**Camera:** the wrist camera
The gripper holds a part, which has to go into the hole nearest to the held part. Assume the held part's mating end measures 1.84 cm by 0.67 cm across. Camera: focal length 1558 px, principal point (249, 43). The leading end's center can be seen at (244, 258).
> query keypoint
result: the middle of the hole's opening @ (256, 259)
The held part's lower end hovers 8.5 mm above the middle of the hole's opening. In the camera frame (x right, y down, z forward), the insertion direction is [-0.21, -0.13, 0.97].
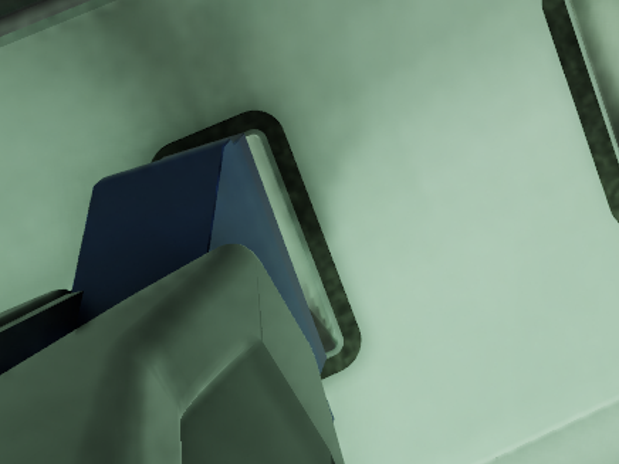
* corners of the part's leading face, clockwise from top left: (161, 157), (243, 131), (327, 358), (245, 381)
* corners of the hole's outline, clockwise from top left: (173, 170), (255, 135), (336, 344), (258, 380)
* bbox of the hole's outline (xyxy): [173, 135, 336, 380]
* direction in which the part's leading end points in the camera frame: [0.20, -0.16, 0.97]
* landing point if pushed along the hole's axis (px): (222, 230)
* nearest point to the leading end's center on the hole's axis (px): (281, 289)
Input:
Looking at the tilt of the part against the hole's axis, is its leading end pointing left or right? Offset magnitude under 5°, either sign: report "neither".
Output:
right
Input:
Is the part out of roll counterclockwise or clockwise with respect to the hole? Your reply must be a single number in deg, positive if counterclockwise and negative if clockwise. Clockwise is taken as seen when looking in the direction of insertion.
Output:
-1
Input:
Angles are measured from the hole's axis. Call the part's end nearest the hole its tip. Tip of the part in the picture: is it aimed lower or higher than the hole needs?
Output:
higher
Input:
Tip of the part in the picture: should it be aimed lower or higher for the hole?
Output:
lower
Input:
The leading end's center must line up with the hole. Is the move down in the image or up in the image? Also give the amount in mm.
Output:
down, 3 mm
